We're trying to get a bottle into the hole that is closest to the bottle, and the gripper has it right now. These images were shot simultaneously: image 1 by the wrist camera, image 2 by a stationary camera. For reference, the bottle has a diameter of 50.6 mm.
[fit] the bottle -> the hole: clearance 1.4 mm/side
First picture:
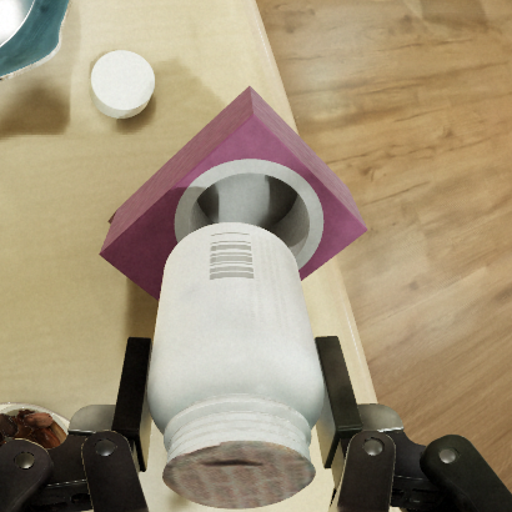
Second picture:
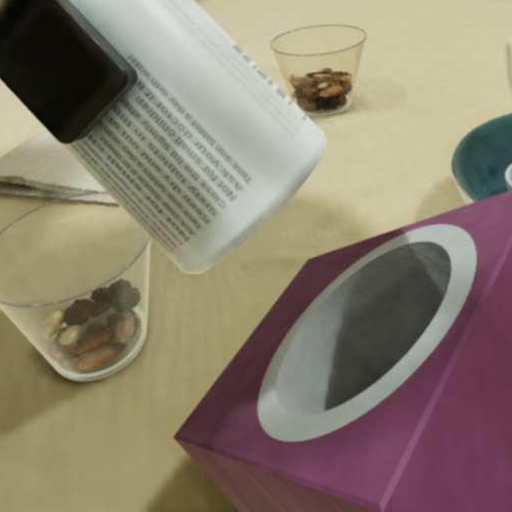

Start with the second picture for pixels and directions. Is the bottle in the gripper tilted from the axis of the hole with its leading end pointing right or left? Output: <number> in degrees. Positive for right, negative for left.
1
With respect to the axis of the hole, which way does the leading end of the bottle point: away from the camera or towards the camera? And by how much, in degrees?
1° away
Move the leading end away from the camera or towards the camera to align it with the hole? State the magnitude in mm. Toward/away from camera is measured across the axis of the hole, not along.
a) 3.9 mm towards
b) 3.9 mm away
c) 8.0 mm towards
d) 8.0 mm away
c
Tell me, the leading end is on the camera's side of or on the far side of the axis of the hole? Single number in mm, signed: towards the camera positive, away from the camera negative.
-8.0
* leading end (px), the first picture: [231, 275]
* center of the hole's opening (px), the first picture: [249, 228]
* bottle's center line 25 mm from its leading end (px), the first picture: [232, 319]
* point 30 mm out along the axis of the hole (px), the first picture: [252, 268]
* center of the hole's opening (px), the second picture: [357, 320]
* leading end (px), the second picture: [259, 208]
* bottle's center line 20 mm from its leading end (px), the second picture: [206, 152]
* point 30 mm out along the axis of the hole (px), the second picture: [270, 229]
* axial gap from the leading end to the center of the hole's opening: 34.4 mm
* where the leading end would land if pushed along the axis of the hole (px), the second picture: [353, 306]
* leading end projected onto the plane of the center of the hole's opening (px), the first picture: [230, 228]
